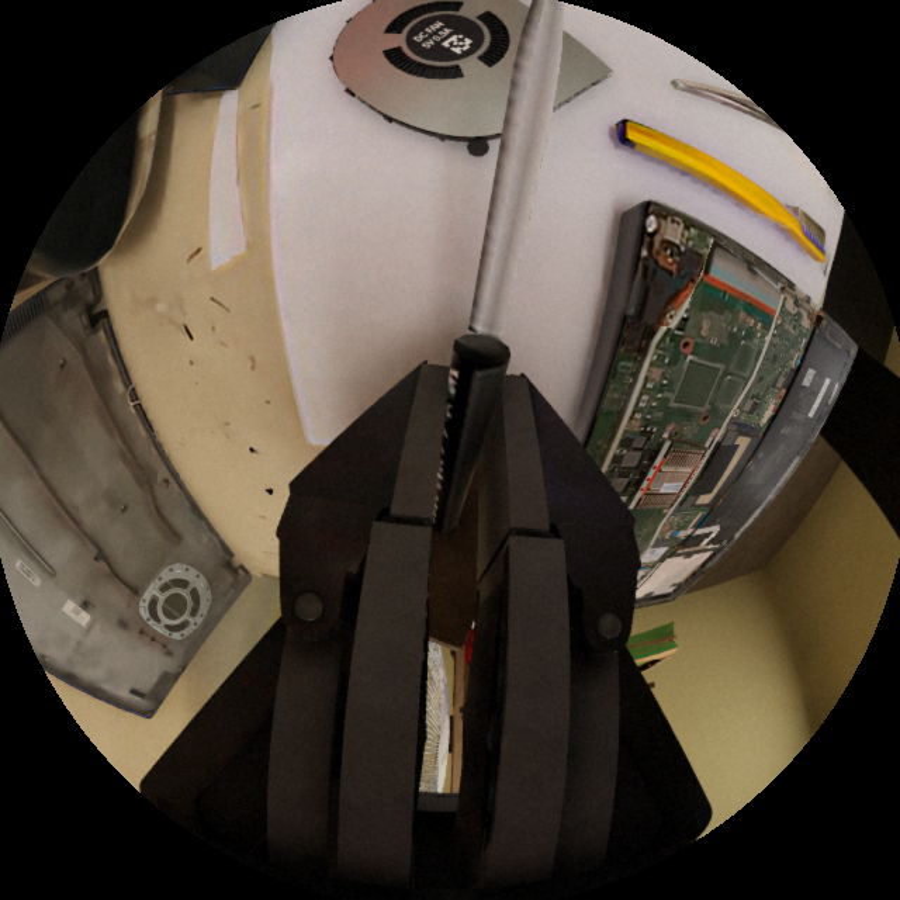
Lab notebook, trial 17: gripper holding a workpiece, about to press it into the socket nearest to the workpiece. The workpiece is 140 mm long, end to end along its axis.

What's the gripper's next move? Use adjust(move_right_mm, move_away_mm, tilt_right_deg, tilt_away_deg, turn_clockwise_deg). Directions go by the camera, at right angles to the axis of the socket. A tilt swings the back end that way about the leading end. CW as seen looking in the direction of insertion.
adjust(0.3, 0.4, -1, -2, 0)

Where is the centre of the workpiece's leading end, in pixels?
(443, 519)

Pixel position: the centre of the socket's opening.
(444, 519)

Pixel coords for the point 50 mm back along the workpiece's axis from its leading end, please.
(464, 421)

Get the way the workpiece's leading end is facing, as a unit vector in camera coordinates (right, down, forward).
[-0.11, 0.62, 0.78]

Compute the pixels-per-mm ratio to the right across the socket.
2.8

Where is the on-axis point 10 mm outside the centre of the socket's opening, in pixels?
(446, 506)

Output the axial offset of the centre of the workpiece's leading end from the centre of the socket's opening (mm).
0.7 mm

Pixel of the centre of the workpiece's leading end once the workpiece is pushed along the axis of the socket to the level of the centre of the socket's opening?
(443, 520)
